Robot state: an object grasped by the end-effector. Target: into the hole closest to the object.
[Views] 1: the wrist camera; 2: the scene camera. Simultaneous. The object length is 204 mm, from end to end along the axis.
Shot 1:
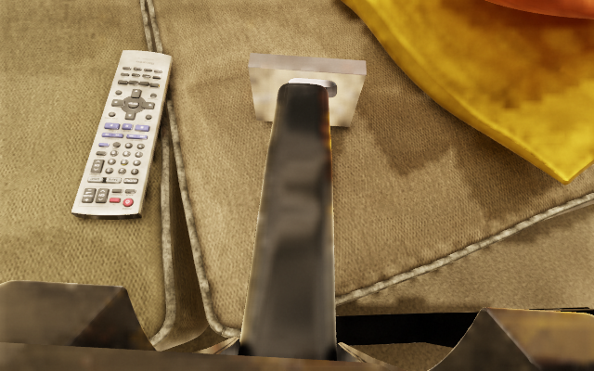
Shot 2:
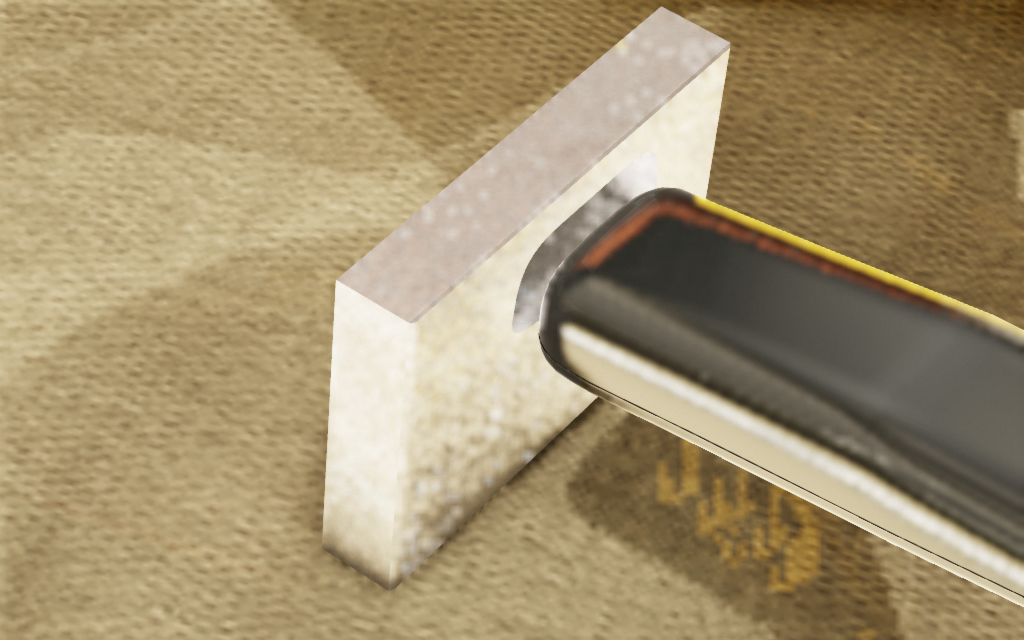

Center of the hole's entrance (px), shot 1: (311, 88)
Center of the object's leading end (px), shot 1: (303, 90)
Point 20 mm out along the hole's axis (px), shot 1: (310, 107)
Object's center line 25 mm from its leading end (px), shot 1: (302, 111)
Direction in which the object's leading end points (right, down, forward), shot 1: [0.05, -0.85, 0.52]
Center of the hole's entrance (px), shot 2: (587, 240)
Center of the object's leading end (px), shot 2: (590, 263)
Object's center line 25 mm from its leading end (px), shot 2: (709, 317)
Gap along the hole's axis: 5.4 mm
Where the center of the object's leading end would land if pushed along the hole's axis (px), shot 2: (566, 249)
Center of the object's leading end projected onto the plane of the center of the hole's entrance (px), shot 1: (303, 85)
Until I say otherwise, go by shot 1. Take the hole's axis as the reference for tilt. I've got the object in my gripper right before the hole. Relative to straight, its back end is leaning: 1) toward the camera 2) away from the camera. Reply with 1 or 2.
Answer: 1
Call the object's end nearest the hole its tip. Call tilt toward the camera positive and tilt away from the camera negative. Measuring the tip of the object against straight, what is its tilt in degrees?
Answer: -6°
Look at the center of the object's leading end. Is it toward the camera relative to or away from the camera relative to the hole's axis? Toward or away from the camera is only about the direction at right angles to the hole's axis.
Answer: Toward
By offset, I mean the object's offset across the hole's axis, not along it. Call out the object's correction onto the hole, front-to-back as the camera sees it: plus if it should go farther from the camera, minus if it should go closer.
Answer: +3.1 mm
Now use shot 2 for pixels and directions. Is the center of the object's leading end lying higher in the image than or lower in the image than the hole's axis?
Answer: Lower
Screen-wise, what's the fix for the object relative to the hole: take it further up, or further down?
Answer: Take it further up on the screen.
